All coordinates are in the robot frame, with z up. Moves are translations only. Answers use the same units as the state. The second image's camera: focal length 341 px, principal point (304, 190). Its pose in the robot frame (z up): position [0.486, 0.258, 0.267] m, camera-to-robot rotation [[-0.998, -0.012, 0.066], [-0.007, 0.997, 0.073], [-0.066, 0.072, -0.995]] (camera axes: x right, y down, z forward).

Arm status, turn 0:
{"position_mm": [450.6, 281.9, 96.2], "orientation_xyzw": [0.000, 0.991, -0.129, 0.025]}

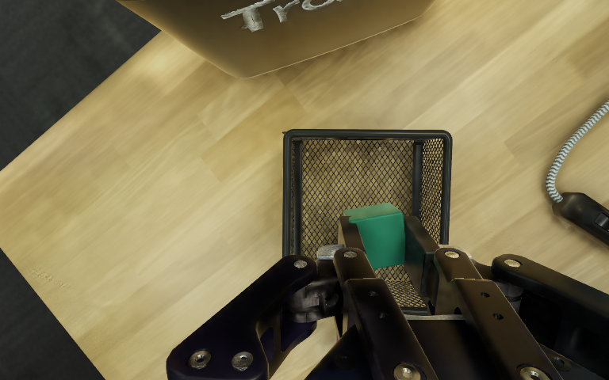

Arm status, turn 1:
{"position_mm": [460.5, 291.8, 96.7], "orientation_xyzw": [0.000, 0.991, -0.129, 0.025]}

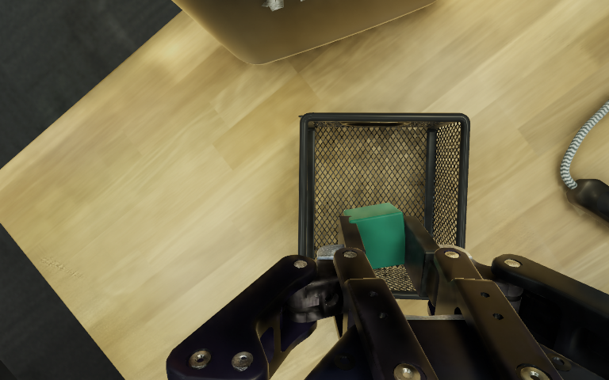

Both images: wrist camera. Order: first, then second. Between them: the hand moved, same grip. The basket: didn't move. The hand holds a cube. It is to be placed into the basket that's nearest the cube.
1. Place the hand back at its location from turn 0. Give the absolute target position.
[450.6, 281.9, 96.2]
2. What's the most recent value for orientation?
[0.000, 0.991, -0.129, 0.025]
